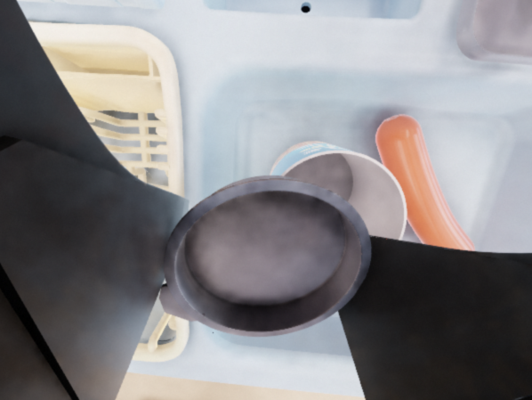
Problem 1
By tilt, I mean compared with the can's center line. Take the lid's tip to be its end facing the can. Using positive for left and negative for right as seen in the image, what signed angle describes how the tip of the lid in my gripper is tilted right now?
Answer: 4°
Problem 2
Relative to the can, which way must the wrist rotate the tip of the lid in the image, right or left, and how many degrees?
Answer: Right, 4 degrees
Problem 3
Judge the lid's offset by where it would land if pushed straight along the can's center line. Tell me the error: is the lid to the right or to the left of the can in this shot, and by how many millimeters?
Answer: To the left, 27.7 millimeters
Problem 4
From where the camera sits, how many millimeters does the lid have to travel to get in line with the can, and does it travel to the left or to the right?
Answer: 27.7 mm, to the right
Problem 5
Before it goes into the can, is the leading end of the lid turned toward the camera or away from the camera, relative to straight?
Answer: toward
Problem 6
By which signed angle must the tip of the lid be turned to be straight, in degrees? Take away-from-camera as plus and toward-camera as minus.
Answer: +15°
